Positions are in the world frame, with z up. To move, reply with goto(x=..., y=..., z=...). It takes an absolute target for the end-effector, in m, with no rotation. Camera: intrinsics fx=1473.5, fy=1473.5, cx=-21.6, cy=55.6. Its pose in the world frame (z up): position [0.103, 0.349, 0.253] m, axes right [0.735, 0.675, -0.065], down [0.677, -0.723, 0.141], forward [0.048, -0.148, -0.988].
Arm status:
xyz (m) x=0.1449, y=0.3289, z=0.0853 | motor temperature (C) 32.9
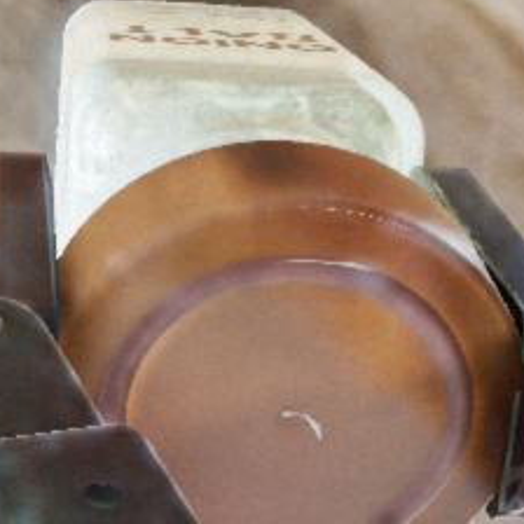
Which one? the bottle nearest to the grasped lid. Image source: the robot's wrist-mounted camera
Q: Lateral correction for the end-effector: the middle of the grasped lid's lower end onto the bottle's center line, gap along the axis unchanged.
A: goto(x=0.1446, y=0.3295, z=0.0853)
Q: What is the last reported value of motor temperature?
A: 32.9 C
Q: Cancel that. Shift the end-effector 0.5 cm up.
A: goto(x=0.1449, y=0.3289, z=0.0903)
